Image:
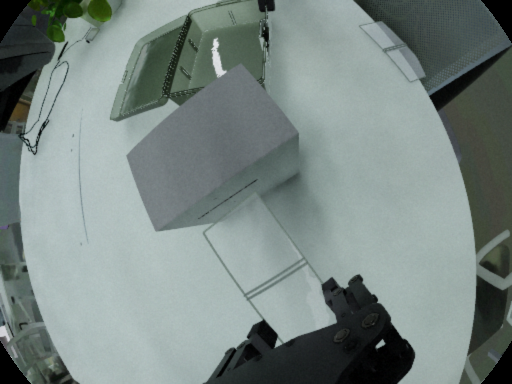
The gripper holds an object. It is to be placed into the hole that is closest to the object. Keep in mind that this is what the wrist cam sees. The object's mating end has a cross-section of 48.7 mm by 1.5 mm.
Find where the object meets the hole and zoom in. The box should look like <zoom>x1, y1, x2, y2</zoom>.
<zoom>140, 150, 370, 380</zoom>
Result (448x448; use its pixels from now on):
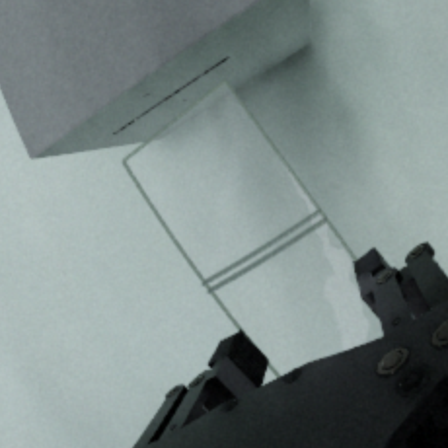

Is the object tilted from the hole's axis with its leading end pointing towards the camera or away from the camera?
Away

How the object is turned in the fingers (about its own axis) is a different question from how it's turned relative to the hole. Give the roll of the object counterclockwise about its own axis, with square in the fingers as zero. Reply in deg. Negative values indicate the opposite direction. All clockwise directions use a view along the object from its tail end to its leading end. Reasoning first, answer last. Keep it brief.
Across its leading end, its midline runs from (121, 160) to (225, 78)
Square in the fingers, that would run from (120, 161) to (226, 78)
So it's rolled about 1° counterclockwise
Final answer: 1

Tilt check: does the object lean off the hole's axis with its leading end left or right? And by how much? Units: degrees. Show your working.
Leading end at (170, 121)
50 mm back along its center line: (255, 243)
If it were straight, that would be at (246, 246)
The difference has a component of 9.1 px right
At about 3.0 px/mm, that's 9.1 / 3.0 = 3.0 mm
Its tail end leans asin(3.0 / 50) = 3° that way, so its leading end points left
Final answer: Left, 3 deg
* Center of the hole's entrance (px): (168, 97)
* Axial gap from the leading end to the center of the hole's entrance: 7.7 mm
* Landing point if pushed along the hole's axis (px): (159, 102)
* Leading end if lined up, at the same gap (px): (179, 116)
